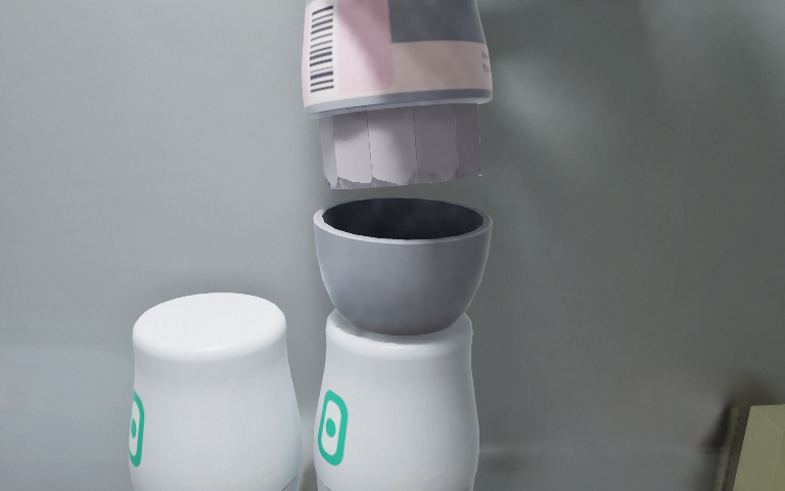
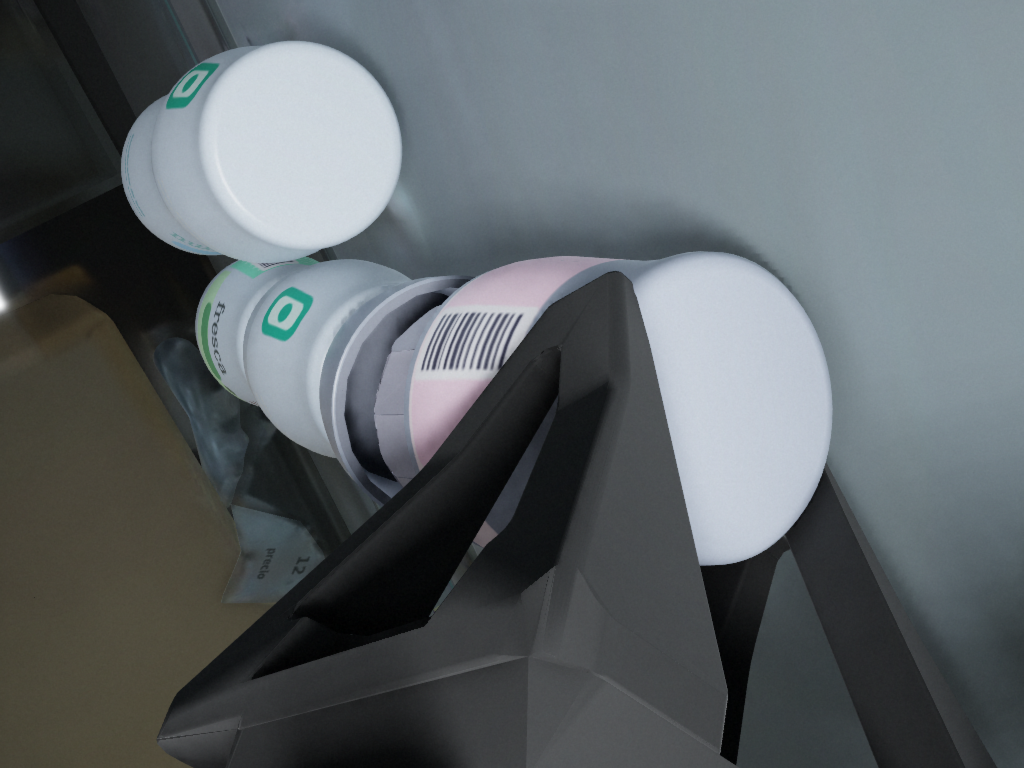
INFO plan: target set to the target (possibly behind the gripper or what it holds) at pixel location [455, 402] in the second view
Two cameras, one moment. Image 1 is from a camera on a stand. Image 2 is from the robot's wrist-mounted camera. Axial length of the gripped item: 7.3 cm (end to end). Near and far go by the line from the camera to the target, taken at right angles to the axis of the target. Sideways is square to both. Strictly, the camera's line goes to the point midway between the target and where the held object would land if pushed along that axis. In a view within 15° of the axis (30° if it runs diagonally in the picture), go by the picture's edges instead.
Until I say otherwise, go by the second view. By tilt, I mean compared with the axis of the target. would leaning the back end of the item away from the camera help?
no

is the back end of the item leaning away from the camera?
yes

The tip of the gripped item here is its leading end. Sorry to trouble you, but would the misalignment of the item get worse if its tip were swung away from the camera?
No

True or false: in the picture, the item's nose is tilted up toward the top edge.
False

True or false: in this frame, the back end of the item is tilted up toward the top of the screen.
True

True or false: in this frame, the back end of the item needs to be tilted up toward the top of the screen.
False
